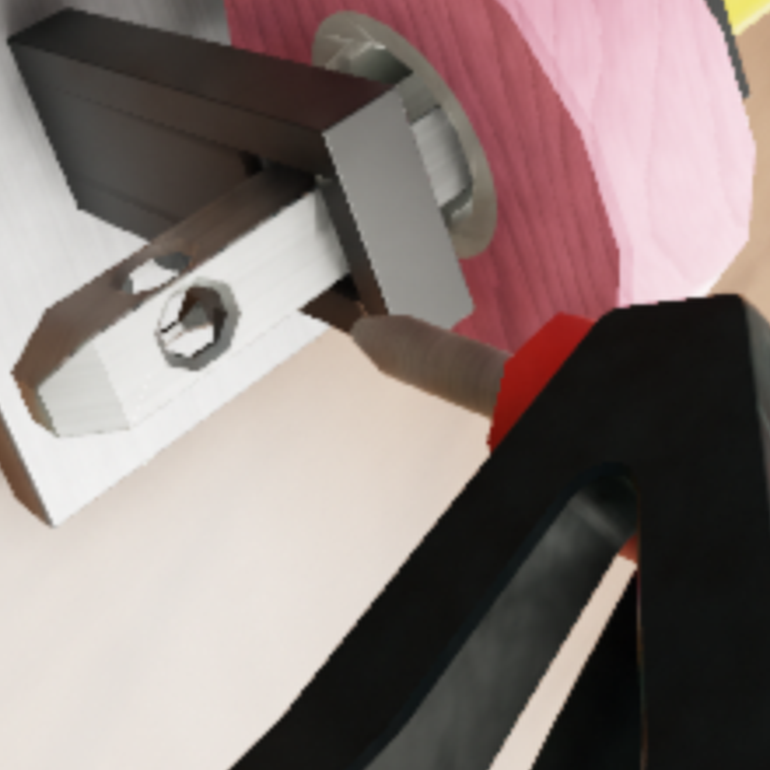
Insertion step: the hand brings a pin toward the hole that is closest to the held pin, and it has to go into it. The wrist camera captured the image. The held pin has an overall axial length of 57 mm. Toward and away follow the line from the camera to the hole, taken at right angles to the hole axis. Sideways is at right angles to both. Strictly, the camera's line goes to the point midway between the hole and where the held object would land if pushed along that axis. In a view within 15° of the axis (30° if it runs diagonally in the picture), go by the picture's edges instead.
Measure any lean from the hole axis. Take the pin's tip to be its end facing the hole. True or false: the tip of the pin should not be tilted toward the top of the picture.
False

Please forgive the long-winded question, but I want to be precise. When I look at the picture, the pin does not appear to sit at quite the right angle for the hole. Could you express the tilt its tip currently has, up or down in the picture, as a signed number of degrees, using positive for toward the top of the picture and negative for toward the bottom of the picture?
-1.8°

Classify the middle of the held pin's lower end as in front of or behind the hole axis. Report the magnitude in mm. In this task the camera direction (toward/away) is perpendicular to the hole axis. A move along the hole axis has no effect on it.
behind, 4 mm

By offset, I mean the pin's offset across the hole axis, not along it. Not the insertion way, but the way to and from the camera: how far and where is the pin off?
4 mm too far from the camera

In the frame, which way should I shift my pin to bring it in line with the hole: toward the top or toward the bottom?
bottom
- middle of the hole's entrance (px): (198, 323)
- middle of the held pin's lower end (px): (360, 330)
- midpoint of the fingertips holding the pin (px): (750, 383)
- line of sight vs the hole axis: 33.0°
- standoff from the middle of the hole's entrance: 19 mm
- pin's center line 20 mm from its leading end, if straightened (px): (493, 391)
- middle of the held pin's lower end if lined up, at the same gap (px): (298, 376)
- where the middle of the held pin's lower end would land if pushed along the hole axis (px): (257, 283)
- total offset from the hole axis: 7 mm
